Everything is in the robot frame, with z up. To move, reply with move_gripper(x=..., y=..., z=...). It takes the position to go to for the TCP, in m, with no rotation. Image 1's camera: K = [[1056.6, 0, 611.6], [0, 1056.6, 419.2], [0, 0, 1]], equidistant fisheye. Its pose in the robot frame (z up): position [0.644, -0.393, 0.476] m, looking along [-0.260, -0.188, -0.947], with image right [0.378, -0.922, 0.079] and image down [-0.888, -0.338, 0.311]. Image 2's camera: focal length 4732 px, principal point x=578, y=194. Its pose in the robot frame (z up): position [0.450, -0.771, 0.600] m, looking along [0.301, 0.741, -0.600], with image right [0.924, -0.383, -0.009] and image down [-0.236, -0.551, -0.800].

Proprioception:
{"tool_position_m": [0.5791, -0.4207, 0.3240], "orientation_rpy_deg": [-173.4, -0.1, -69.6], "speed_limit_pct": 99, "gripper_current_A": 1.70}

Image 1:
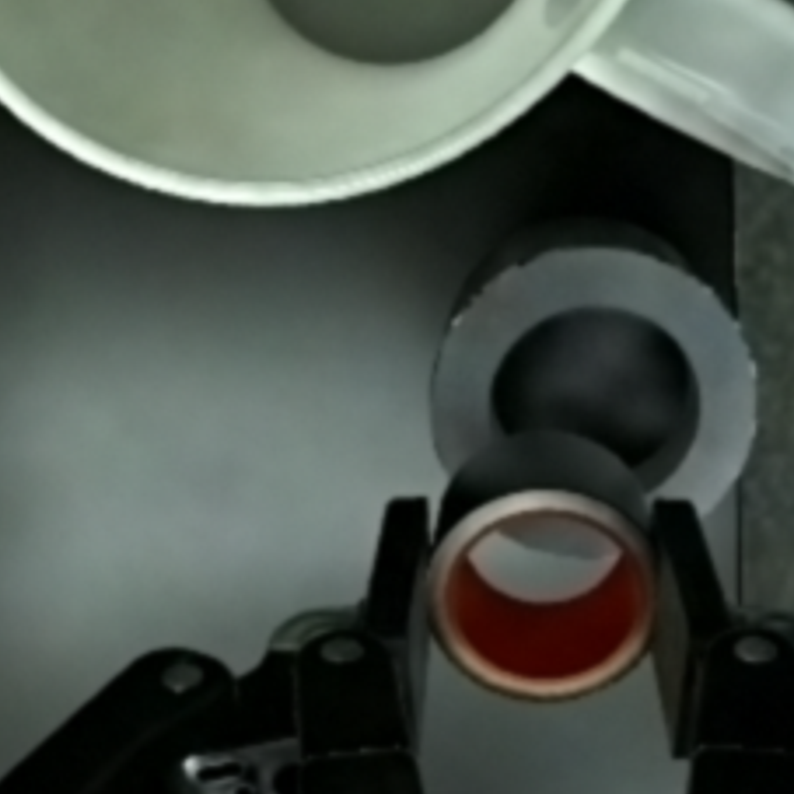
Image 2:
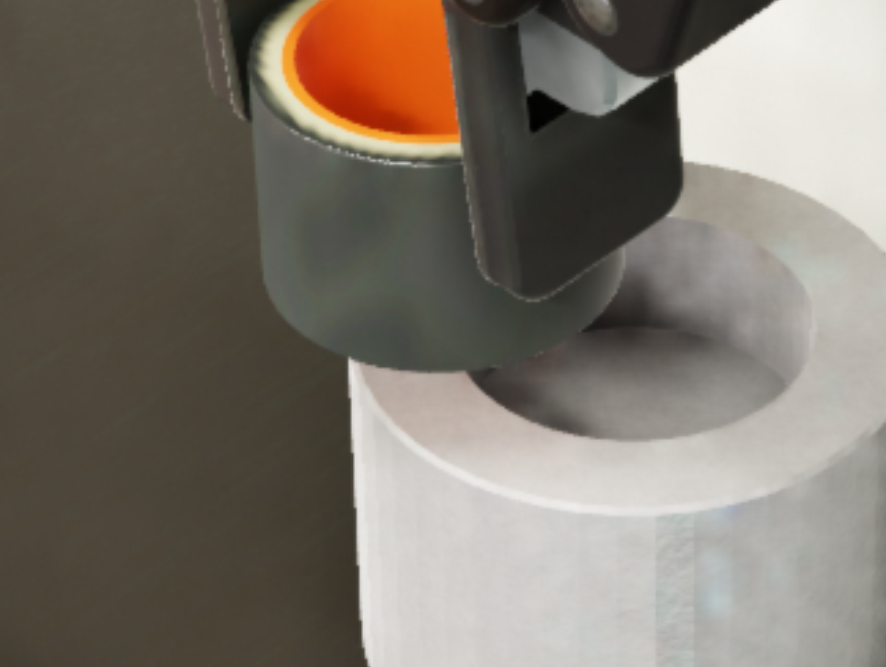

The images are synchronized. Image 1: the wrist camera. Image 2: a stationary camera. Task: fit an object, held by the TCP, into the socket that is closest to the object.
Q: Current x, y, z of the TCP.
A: [0.5791, -0.4207, 0.3240]

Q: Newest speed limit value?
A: 99%

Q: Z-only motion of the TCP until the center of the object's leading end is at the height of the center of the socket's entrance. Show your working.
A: Now at [0.5791, -0.4207, 0.3240]
Move by [0.0000, 0.0000, -0.0123]
x: 0.5791 + 0.0000 = 0.5791
y: -0.4207 + 0.0000 = -0.4207
z: 0.3240 - 0.0123 = 0.3117
=> move_gripper(x=0.5791, y=-0.4207, z=0.3117)
